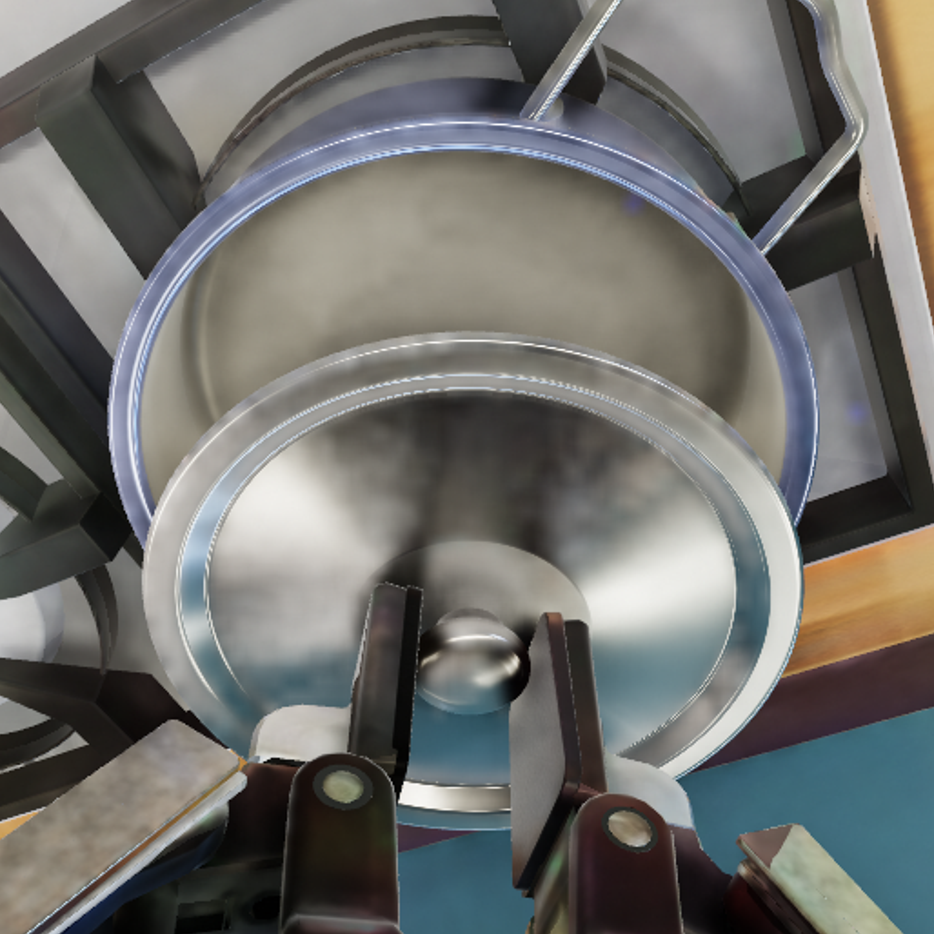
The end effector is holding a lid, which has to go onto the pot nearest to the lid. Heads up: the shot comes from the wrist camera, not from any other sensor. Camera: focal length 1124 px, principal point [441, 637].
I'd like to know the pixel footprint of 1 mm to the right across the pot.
7.1

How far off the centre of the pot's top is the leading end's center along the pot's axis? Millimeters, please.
0.8 mm

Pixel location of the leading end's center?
[470, 616]

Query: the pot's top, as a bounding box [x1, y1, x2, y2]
[107, 121, 821, 723]

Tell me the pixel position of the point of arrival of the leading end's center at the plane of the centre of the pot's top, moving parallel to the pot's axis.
[470, 612]

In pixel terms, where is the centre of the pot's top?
[460, 486]

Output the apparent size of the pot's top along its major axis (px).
714 px

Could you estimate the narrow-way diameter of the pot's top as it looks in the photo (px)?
596 px

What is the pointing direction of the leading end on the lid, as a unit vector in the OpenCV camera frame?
[0.03, -0.69, 0.73]

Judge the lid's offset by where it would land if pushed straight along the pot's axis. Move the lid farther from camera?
No

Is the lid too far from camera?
Yes
